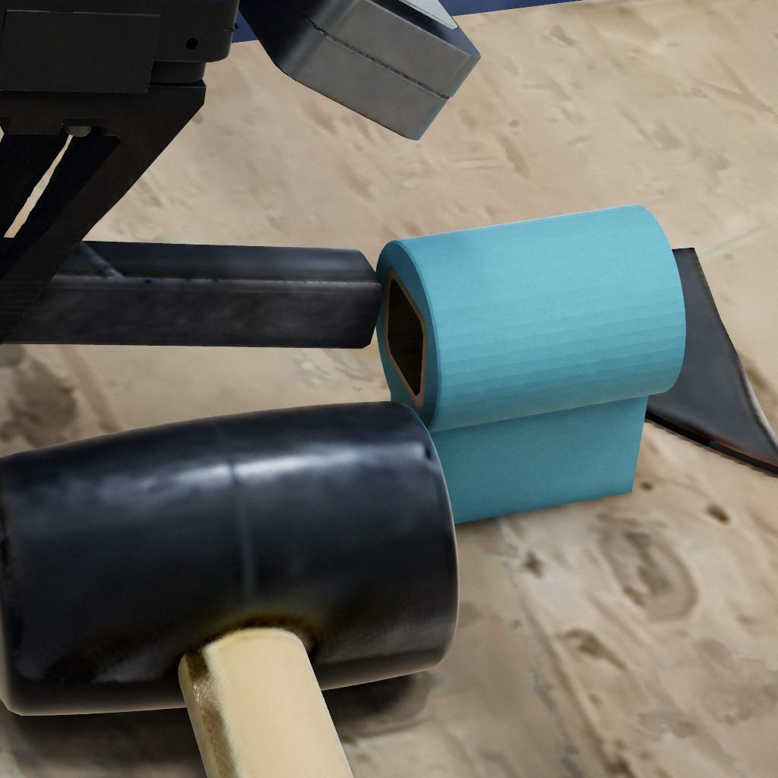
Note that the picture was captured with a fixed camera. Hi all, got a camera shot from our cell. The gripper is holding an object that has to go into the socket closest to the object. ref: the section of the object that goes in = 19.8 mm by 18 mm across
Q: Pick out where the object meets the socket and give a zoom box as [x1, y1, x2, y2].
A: [80, 80, 490, 490]
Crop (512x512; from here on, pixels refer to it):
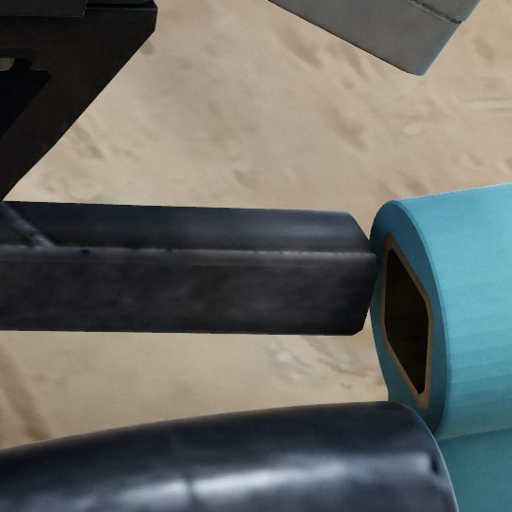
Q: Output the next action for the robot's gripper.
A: Tilt the object's tail end 9° toward the bottom of the picture and 7° further from the camera, pivoting on its leading end. Move the object 10.2 mm toward the bottom of the picture and 10.0 mm nearer to the camera. Then push it straight in.
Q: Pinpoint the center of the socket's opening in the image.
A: [405, 321]
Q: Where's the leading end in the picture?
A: [356, 273]
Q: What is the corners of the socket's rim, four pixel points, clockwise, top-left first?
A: [388, 240], [430, 309], [423, 403], [382, 333]
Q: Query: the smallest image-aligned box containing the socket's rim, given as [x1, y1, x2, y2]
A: [382, 240, 430, 403]
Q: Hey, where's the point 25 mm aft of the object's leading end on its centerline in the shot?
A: [230, 271]
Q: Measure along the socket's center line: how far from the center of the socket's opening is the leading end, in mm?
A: 4.9 mm
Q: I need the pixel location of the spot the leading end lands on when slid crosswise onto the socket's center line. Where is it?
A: [380, 325]
